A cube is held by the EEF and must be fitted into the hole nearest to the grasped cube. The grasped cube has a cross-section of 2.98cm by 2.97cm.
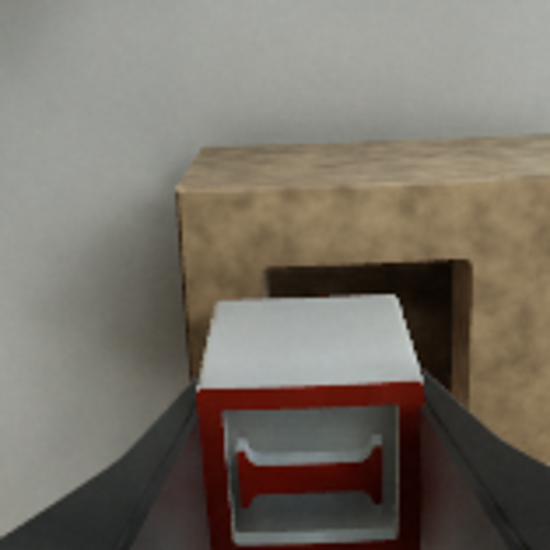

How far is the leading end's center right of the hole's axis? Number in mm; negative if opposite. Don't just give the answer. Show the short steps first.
Leading end at (308, 378), hole at (368, 359)
Gap along the axis ≈ 3.0 mm
Pushed straight in, it lands at (308, 370)
Its miss has a component of 60.8 px left
Scale that way ≈ 5.89 px/mm
Offset = 60.8 / 5.89 = 10.3 mm
=> -10.3

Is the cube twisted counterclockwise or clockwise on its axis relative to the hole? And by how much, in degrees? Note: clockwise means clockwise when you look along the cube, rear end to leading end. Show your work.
Across its leading end, its midline runs from (219, 380) to (397, 373)
Matched to the hole, that would run from (219, 380) to (397, 373)
So it's rolled about 0°
=> 0°

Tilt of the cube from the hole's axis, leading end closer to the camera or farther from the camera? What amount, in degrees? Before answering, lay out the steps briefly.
If it were straight, the cube would be seen about 26° from end-on
It's seen about 27° from end-on
Its rear end leans 27 - 26 = 1° farther from the camera, so its leading end points closer to the camera
=> Closer, 1°
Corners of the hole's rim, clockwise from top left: (260, 267), (472, 258), (467, 439), (270, 450)
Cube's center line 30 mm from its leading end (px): (313, 477)
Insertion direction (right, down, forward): [-0.02, -0.09, 1.00]
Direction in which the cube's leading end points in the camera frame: [-0.03, -0.11, 0.99]
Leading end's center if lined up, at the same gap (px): (370, 367)
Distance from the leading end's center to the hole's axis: 10.4 mm
